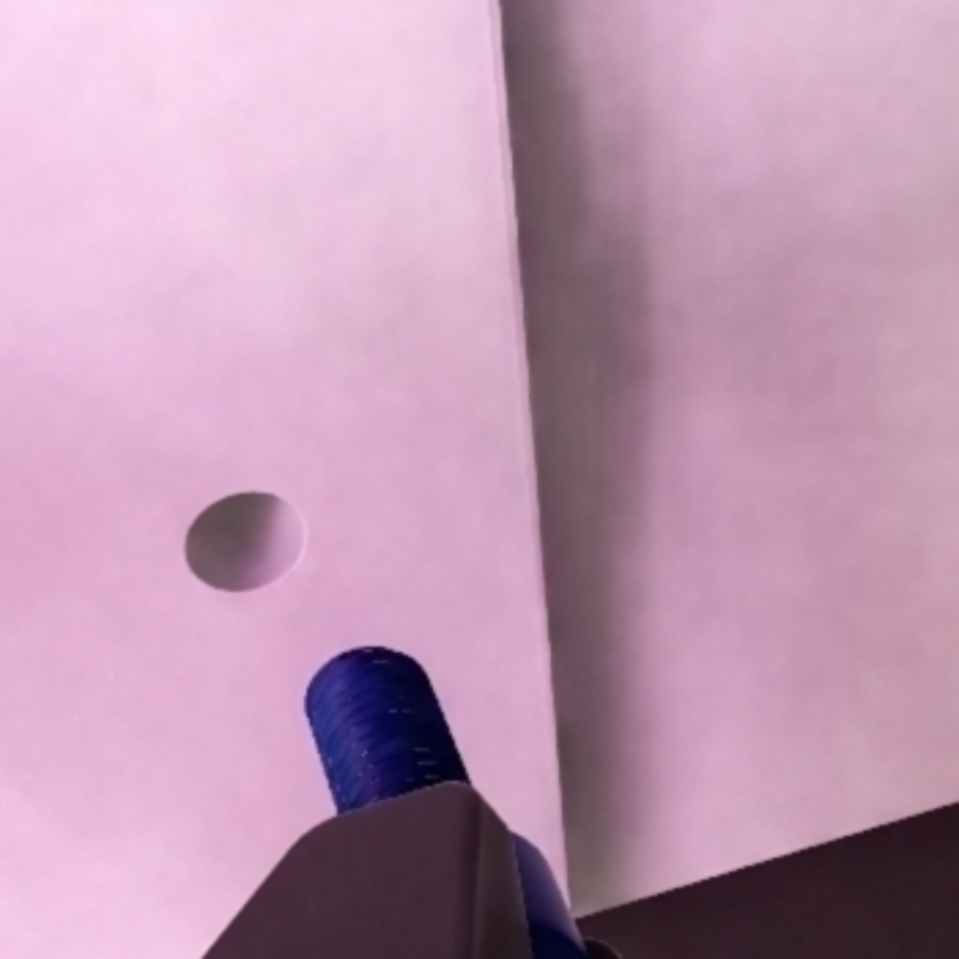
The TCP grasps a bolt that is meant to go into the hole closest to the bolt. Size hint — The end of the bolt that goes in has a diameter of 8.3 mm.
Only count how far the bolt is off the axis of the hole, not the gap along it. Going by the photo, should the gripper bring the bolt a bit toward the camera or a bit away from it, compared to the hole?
A bit away from the camera, 2.4 mm.
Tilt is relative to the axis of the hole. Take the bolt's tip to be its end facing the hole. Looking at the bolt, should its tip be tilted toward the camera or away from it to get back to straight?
toward
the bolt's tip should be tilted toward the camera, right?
yes
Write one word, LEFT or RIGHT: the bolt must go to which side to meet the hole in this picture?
LEFT
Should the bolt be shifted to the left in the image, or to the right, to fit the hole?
It should be shifted to the left.
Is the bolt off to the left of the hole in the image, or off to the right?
It's off to the right.
